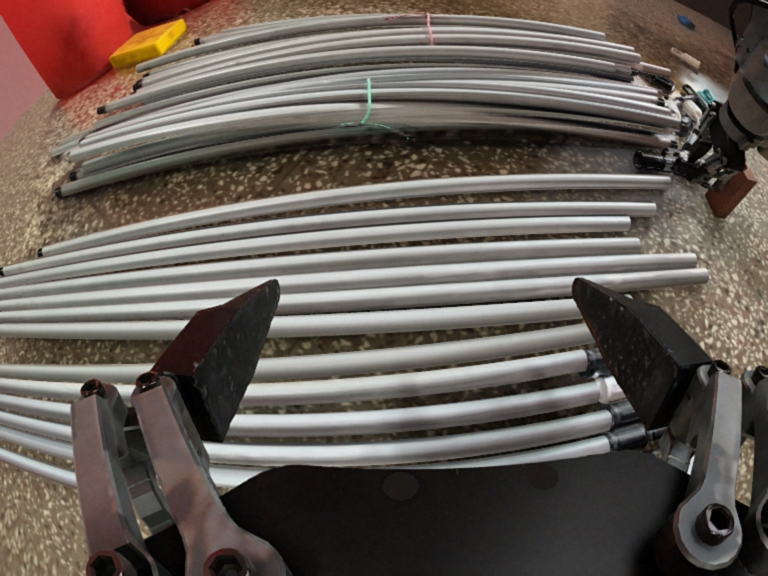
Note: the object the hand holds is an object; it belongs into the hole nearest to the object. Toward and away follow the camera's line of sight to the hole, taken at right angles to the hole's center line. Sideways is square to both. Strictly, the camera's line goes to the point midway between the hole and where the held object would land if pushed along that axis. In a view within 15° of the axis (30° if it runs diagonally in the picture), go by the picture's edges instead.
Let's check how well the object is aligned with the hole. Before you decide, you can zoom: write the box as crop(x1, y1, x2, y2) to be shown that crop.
crop(640, 130, 740, 230)
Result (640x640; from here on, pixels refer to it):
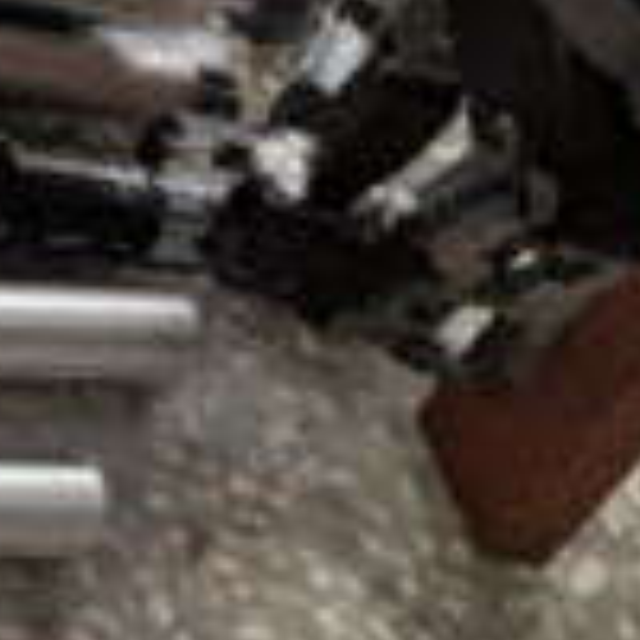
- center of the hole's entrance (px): (546, 320)
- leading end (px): (508, 341)
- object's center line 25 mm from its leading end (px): (430, 306)
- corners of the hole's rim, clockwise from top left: (568, 254), (593, 299), (523, 384), (500, 340)
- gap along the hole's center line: 15.5 mm
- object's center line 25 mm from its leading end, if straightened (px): (440, 324)
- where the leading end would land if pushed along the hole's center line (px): (548, 351)
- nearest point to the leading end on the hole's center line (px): (506, 309)

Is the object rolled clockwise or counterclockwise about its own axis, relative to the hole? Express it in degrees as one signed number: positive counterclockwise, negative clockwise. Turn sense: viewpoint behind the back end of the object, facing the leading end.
18

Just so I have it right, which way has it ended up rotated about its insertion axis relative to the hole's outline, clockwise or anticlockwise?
Anticlockwise

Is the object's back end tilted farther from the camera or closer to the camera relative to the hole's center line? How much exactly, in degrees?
11° farther

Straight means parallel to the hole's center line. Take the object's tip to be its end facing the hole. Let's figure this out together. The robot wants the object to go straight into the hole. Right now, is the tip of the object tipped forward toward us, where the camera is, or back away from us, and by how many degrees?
Forward toward us, 11 degrees.

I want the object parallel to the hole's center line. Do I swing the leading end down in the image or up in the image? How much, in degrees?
8° up

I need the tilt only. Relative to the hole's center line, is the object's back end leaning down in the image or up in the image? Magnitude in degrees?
8° up

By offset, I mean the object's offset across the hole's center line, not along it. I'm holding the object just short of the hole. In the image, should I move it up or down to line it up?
up

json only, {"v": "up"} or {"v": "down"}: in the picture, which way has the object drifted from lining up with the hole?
{"v": "down"}
